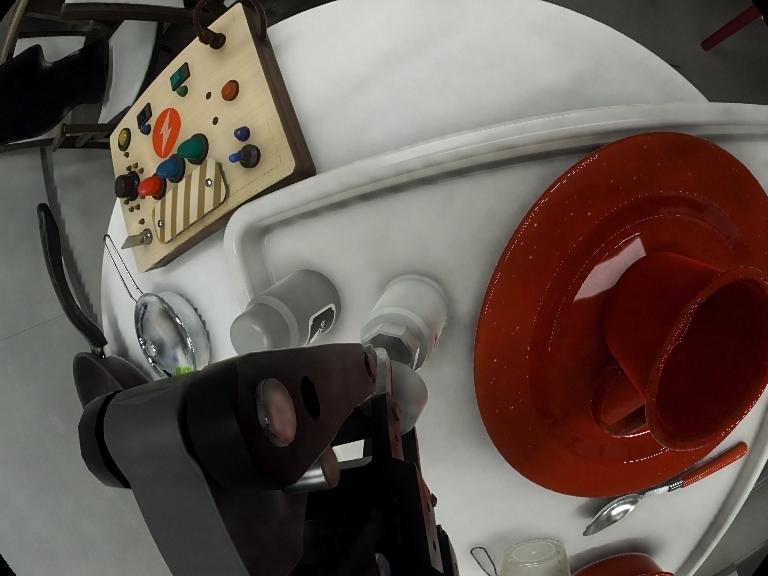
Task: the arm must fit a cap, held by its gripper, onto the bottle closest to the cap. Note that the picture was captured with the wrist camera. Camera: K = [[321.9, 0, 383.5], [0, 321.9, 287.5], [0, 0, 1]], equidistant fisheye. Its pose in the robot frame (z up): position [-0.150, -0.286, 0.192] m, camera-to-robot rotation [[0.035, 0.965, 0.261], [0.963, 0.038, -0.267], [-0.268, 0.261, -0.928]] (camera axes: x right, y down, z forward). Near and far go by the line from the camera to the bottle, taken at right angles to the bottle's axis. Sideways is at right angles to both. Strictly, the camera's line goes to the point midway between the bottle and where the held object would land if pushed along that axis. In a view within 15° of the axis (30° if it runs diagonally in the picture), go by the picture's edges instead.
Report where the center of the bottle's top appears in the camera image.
[386, 357]

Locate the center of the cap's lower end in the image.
[390, 391]

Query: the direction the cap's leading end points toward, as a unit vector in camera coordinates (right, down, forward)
[0.30, -0.35, 0.89]

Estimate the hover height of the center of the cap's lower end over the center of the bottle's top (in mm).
10

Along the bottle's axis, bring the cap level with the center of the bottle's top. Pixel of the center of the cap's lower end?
[395, 379]

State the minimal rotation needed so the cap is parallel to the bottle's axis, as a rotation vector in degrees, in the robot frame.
[-2, -5, 0]

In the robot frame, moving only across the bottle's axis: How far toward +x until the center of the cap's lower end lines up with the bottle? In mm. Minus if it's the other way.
-11

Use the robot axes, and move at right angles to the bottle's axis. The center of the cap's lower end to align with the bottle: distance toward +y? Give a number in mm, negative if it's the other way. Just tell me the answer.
-4

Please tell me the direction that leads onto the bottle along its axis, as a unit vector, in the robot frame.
[0.00, 0.00, -1.00]

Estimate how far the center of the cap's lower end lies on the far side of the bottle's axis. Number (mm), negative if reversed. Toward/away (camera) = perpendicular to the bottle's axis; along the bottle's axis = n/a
8

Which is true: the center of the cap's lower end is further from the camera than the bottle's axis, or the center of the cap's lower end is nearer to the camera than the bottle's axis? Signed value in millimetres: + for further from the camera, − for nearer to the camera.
8

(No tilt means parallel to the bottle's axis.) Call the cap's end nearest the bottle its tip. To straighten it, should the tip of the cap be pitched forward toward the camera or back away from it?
The tip should be pitched back away from the camera.
